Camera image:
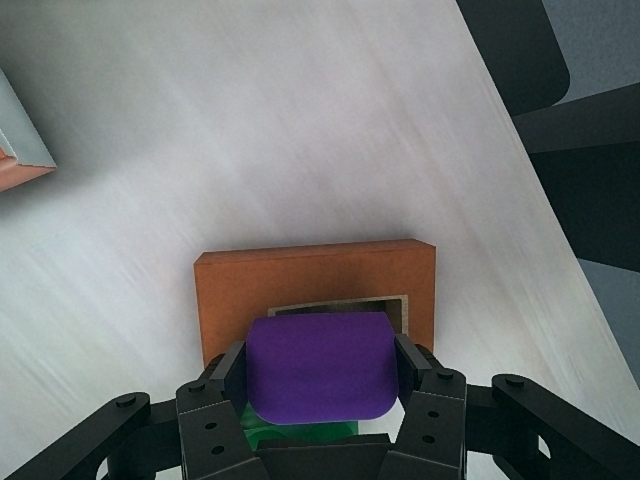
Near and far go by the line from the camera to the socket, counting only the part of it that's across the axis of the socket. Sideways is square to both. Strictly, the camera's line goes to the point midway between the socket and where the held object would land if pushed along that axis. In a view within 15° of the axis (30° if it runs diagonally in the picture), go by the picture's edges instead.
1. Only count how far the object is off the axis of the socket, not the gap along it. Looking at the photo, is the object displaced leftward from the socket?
Yes
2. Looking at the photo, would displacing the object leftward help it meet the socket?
No
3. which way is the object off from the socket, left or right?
left
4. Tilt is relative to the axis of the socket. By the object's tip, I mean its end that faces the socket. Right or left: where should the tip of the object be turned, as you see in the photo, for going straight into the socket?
left
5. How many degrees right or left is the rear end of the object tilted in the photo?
9° left.
